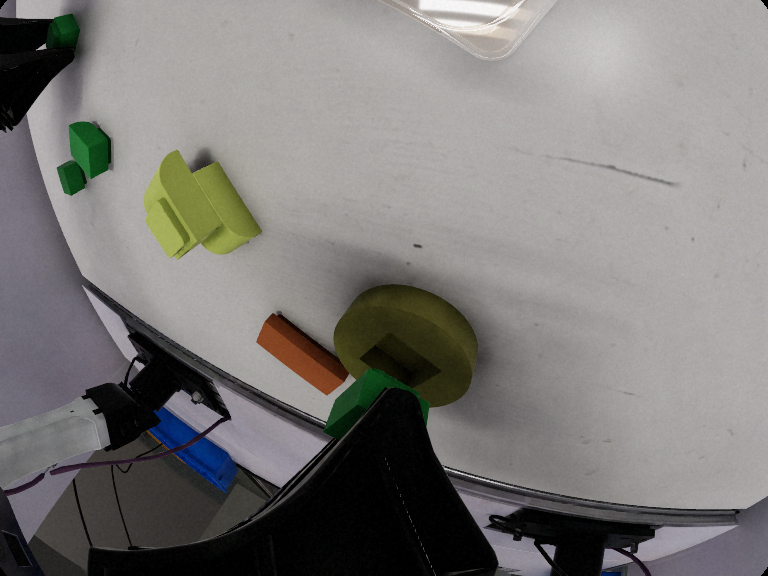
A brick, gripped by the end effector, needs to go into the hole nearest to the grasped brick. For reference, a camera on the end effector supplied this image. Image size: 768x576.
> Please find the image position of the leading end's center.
(382, 393)
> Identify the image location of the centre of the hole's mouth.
(398, 365)
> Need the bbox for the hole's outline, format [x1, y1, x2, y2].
[358, 331, 442, 392]
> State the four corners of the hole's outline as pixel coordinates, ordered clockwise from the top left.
(358, 358), (389, 331), (442, 371), (405, 392)
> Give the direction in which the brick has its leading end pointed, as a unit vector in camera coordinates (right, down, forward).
[0.19, -0.54, 0.82]
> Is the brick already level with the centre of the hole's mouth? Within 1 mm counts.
No
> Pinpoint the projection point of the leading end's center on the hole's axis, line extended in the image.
(382, 398)
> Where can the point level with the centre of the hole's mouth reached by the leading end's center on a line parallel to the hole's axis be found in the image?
(399, 359)
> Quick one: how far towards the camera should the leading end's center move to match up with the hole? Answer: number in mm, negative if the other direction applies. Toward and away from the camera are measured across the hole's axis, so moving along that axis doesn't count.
-5
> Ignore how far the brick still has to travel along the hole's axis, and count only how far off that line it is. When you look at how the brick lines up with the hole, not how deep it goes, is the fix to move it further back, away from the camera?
Yes
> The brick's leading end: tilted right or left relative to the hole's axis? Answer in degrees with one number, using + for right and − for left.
-9
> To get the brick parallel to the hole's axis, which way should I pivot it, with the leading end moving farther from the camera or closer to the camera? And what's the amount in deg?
Closer, 7 deg
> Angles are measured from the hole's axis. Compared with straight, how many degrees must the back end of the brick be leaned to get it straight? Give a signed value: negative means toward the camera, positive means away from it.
+7°
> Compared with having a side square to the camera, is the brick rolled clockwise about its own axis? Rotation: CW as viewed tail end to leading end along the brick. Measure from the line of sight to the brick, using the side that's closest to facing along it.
Yes
